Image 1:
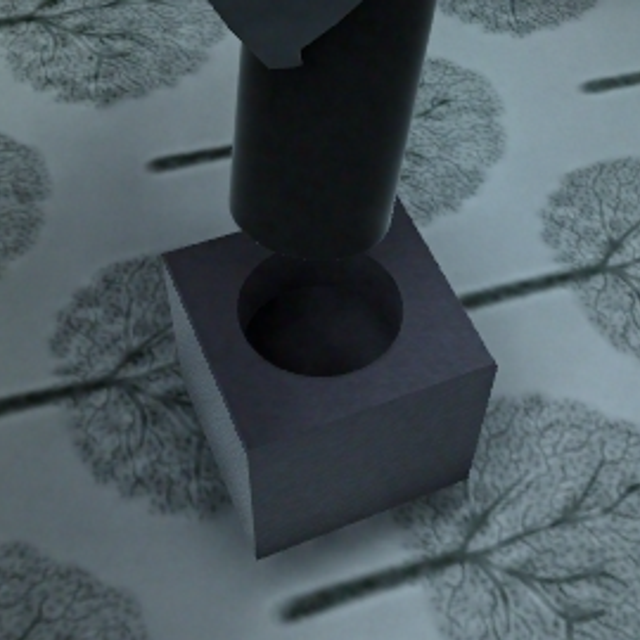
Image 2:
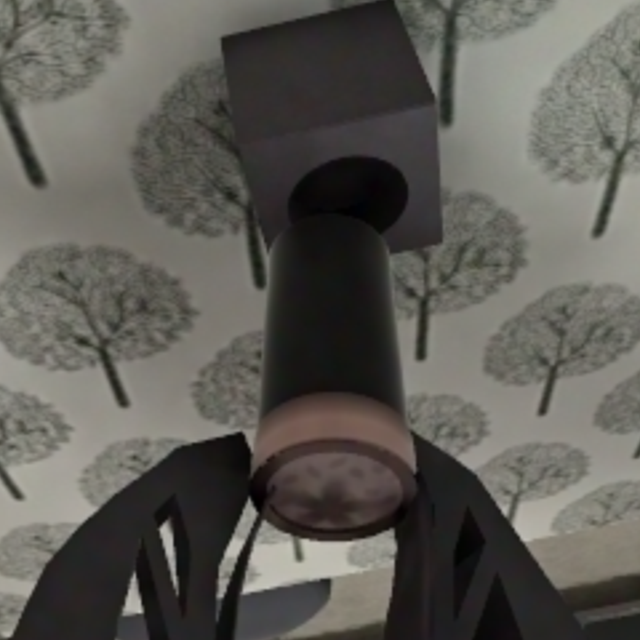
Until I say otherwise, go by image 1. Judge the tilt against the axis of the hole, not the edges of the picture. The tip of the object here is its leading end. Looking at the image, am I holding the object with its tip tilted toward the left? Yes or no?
Yes
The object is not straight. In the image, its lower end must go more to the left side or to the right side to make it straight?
right
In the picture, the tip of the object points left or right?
left
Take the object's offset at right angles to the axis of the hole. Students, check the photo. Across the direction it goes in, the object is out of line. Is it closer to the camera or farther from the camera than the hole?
Farther
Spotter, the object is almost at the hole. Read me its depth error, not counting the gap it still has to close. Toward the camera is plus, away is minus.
-6 mm
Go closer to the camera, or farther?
Closer.
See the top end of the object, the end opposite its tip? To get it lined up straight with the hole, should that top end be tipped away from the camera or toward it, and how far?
Toward the camera, 11 degrees.
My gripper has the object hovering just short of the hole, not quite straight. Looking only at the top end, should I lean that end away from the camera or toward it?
Toward the camera.
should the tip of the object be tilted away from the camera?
yes
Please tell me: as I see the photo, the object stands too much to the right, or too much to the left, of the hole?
Too much to the left
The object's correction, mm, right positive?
2 mm
